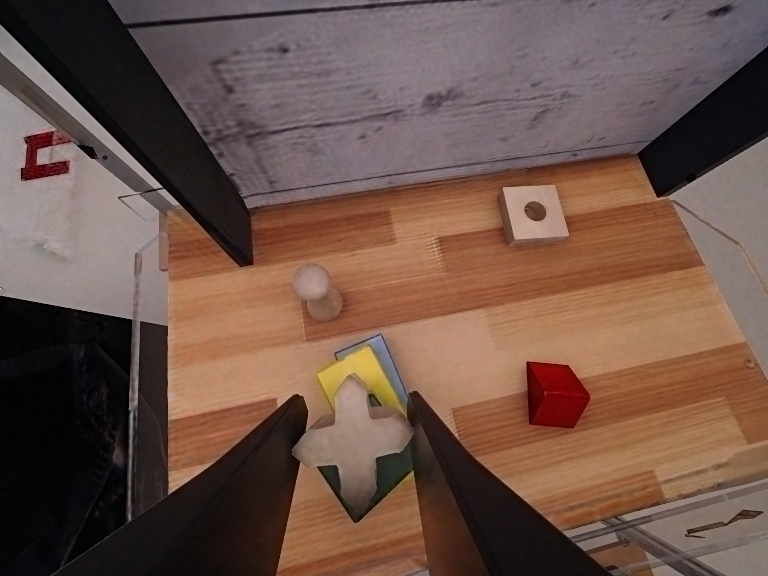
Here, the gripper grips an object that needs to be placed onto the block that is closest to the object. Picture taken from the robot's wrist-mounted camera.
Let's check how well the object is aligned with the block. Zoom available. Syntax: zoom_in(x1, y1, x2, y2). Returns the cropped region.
zoom_in(210, 226, 560, 576)
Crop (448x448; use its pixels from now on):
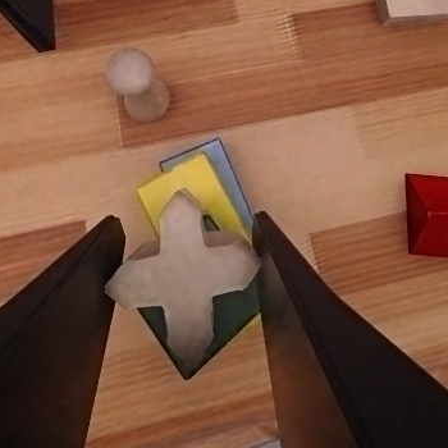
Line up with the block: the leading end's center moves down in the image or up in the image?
Down
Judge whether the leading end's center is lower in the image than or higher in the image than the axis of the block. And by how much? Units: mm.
10.2 mm higher
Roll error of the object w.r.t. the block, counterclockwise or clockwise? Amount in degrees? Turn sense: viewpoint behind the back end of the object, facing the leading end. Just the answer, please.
15° counterclockwise
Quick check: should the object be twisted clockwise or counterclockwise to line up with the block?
clockwise
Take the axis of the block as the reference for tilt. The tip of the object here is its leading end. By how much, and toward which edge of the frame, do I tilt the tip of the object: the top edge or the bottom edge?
2° toward the bottom edge
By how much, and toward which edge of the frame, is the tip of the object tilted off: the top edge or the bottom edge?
2° toward the top edge
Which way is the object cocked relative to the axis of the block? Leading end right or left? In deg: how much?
1° right
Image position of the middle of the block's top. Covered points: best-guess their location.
(197, 293)
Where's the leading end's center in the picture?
(189, 252)
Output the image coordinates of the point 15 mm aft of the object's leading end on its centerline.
(186, 264)
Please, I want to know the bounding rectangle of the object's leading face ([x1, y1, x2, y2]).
[125, 186, 252, 324]
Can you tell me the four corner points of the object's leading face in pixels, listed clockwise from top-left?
(183, 186), (252, 241), (196, 324), (125, 264)
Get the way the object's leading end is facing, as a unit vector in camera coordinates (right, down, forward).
[-0.04, 0.25, 0.97]
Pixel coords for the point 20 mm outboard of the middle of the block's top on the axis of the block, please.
(195, 318)
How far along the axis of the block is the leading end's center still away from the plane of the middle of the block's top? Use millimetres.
Hard to tell from nearly end-on: about 0 to 4 mm. A look from the side would settle it.
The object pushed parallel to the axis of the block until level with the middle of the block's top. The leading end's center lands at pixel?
(189, 252)
